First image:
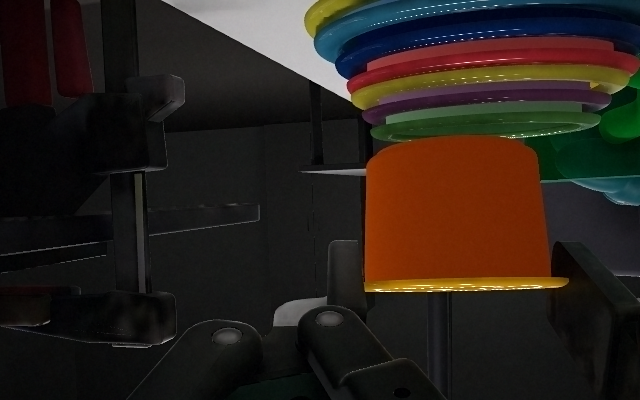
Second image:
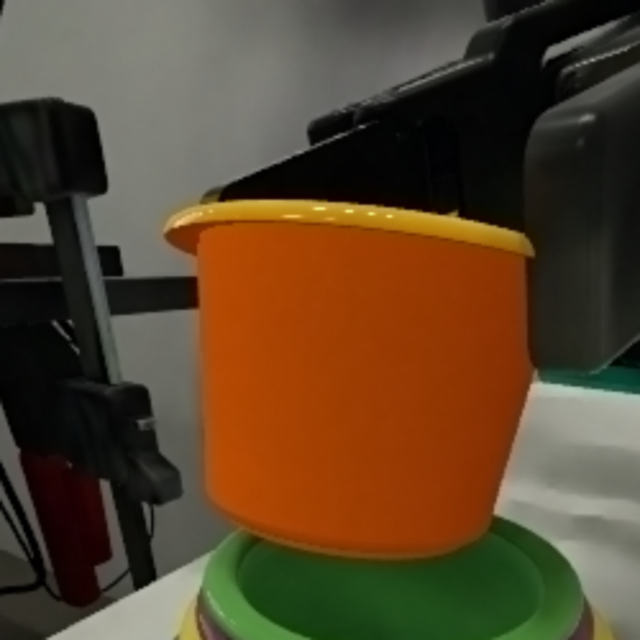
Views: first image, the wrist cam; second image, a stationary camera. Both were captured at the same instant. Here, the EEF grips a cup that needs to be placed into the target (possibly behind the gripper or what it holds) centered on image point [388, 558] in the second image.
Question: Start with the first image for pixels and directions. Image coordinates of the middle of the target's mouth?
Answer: (481, 133)
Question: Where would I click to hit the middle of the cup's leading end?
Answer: (449, 153)
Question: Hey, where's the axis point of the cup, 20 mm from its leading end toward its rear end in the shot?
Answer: (453, 232)
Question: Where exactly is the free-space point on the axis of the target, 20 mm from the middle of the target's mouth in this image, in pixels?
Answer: (484, 213)
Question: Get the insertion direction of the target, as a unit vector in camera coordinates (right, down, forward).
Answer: [-0.04, -1.00, -0.01]
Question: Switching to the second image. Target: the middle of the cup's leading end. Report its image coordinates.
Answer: (346, 516)
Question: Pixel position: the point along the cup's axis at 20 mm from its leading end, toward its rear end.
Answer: (364, 374)
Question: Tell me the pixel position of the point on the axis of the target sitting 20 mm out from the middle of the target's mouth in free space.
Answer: (396, 419)
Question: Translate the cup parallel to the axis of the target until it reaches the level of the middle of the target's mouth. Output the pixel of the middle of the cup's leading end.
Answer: (346, 543)
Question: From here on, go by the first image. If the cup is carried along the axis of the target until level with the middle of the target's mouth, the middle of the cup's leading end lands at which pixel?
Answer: (448, 135)
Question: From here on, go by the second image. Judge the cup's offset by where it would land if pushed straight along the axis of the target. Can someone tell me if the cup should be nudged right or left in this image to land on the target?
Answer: It should be nudged right.
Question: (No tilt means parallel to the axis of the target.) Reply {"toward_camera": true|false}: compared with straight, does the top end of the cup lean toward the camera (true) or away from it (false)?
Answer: {"toward_camera": false}
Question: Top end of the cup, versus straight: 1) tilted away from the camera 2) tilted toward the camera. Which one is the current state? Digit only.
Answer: 1
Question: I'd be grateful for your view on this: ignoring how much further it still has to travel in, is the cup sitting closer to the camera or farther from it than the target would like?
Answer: farther
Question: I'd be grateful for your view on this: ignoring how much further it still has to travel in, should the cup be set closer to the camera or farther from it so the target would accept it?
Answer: closer
